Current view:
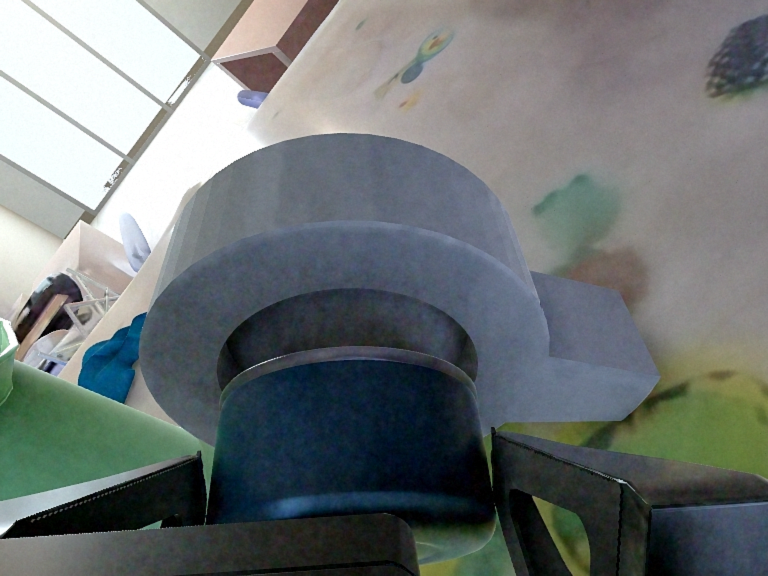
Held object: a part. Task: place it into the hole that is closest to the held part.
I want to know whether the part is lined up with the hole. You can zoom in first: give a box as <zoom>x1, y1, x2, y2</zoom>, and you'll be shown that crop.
<zoom>110, 106, 580, 576</zoom>
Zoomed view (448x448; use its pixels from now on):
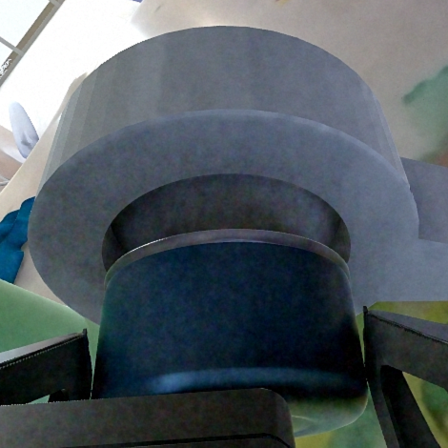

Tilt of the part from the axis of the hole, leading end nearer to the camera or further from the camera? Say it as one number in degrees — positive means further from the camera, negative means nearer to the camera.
-12
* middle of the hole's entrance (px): (228, 260)
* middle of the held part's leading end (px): (228, 282)
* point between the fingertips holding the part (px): (227, 344)
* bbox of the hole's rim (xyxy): [101, 173, 350, 323]
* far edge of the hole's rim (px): (229, 323)
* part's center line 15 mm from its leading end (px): (229, 333)
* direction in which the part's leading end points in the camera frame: [-0.05, -0.84, 0.55]
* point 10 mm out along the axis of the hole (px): (228, 288)
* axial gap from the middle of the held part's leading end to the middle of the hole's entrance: 8.5 mm
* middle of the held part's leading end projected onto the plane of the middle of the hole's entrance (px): (228, 259)
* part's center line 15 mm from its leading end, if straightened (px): (229, 328)
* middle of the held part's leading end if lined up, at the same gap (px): (228, 284)
